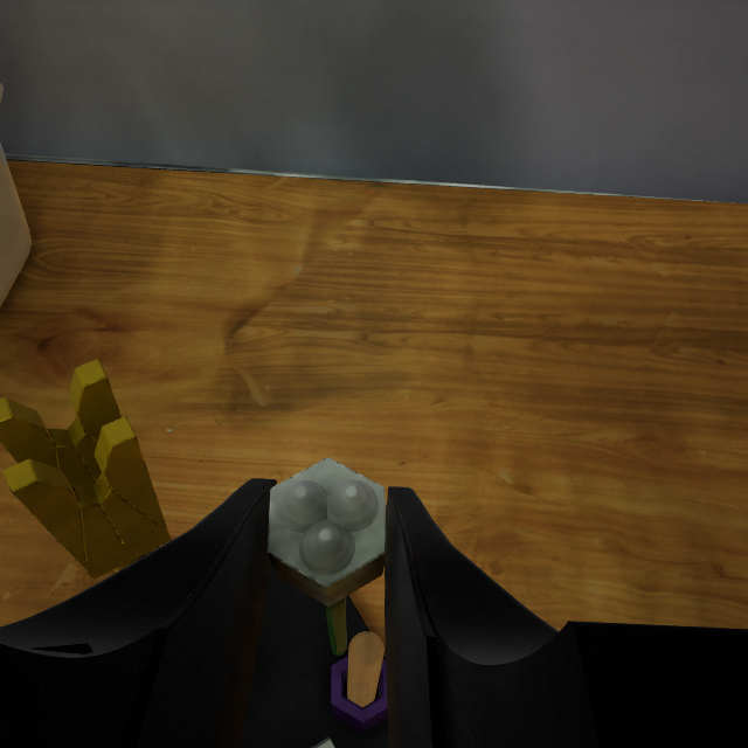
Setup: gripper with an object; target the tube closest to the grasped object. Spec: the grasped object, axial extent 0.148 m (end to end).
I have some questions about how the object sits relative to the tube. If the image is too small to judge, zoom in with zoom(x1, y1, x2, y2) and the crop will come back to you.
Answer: zoom(270, 570, 430, 730)
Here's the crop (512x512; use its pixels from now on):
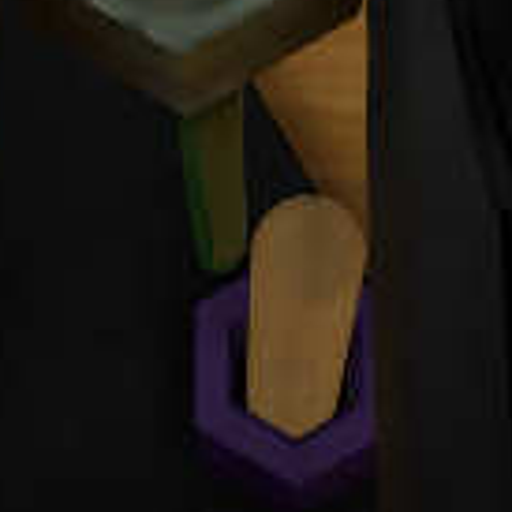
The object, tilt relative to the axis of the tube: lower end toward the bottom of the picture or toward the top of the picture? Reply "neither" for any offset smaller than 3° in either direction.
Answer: up
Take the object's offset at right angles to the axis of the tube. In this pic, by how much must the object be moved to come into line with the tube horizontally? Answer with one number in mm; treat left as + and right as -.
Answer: -9.6 mm
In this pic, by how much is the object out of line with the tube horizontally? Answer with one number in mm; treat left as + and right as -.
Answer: +9.6 mm
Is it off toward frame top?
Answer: No
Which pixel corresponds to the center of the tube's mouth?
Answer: (308, 252)
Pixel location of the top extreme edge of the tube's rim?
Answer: (308, 204)
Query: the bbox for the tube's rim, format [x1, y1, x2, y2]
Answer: [261, 204, 356, 302]
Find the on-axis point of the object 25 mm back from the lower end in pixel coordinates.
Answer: (217, 212)
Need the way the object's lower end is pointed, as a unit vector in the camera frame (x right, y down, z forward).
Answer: [-0.03, 0.47, 0.88]
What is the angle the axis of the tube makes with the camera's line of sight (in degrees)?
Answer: 15
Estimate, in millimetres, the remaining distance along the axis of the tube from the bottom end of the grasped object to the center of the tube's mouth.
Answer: Unclear from nearly end-on: probably 0 to 27 mm. A side view would settle it.
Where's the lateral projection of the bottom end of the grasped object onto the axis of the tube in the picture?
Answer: (315, 191)
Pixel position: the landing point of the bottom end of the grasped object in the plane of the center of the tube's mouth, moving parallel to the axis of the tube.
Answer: (220, 310)
